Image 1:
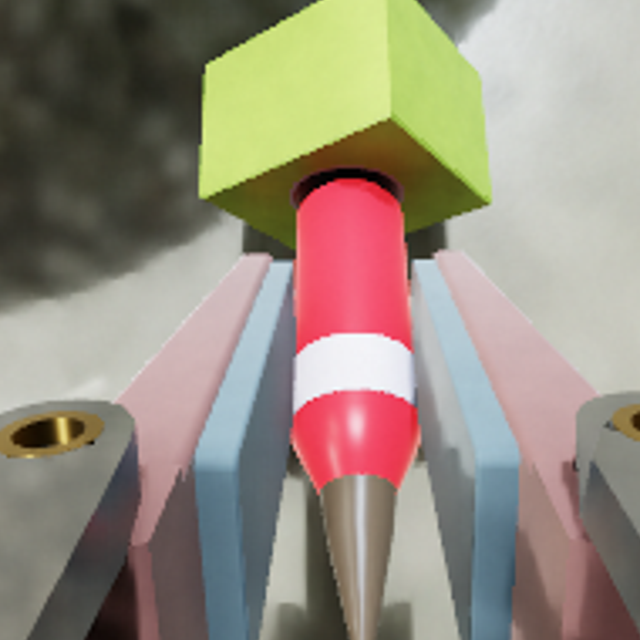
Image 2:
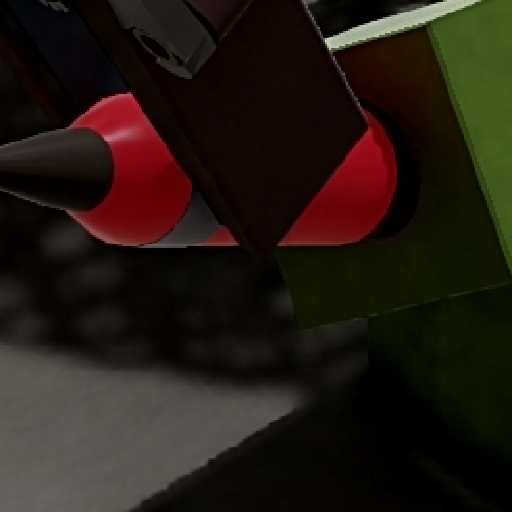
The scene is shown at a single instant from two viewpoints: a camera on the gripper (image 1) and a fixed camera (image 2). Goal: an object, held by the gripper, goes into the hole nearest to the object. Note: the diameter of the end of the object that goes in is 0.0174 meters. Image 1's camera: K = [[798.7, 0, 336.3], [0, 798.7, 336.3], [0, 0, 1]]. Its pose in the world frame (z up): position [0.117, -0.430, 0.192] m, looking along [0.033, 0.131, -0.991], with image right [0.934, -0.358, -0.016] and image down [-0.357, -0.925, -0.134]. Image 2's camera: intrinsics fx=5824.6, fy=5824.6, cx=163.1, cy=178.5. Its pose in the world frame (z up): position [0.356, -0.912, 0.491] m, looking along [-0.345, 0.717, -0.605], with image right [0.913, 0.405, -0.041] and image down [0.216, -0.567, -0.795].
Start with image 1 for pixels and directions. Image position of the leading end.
(349, 213)
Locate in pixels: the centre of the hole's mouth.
(346, 197)
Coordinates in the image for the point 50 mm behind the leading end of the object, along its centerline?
(358, 478)
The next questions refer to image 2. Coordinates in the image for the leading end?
(346, 173)
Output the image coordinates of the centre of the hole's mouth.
(362, 168)
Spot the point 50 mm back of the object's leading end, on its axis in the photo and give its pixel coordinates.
(91, 169)
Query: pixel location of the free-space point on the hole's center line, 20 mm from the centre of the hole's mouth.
(252, 214)
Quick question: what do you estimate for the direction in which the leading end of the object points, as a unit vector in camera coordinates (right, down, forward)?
[0.61, 0.01, 0.79]
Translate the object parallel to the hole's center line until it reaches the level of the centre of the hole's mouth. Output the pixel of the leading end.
(365, 165)
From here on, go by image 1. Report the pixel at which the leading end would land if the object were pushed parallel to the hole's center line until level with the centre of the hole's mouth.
(348, 195)
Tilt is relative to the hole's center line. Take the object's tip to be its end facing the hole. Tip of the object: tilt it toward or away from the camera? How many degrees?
Toward, 18°
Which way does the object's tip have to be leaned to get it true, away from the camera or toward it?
Toward
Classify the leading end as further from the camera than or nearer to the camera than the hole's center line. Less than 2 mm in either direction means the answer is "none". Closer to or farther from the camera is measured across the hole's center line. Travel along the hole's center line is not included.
none
